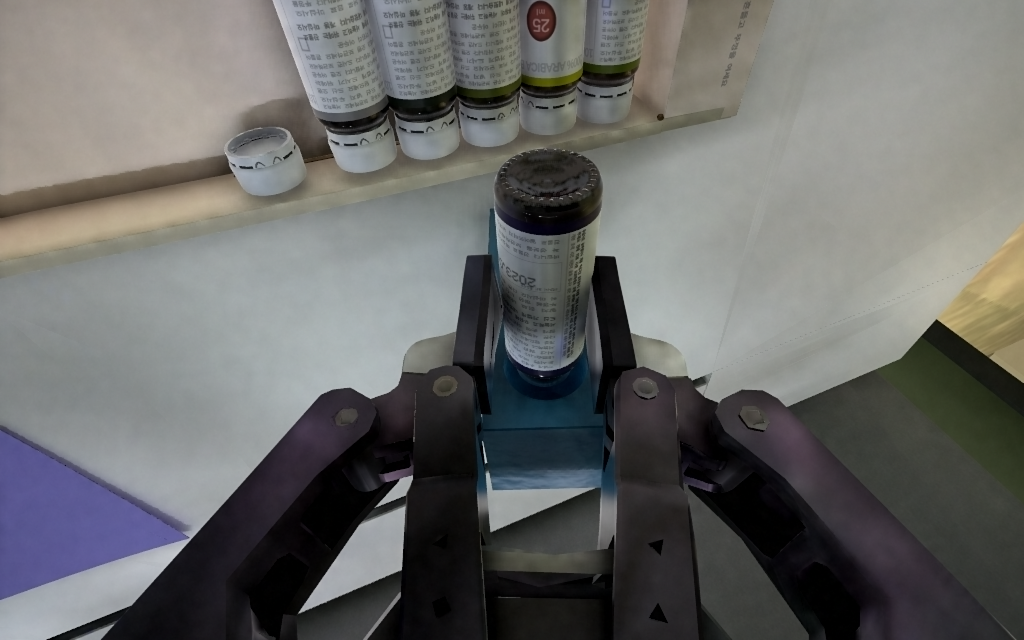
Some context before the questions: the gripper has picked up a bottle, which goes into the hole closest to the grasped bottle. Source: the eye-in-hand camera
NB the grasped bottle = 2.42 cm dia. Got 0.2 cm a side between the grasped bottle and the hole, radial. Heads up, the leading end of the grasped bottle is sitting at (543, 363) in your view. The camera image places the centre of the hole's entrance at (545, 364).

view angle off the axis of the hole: 36 degrees
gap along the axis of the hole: 3.0 mm
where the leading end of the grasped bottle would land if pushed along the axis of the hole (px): (543, 368)
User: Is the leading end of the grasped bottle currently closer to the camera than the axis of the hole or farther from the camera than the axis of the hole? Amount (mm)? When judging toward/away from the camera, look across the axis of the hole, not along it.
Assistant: closer, 1.9 mm
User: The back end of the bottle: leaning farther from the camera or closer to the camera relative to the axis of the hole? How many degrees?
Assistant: closer, 1 degree
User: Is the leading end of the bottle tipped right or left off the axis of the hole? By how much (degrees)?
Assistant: 0 degrees
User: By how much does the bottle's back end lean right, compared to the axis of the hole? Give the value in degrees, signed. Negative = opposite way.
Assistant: 0
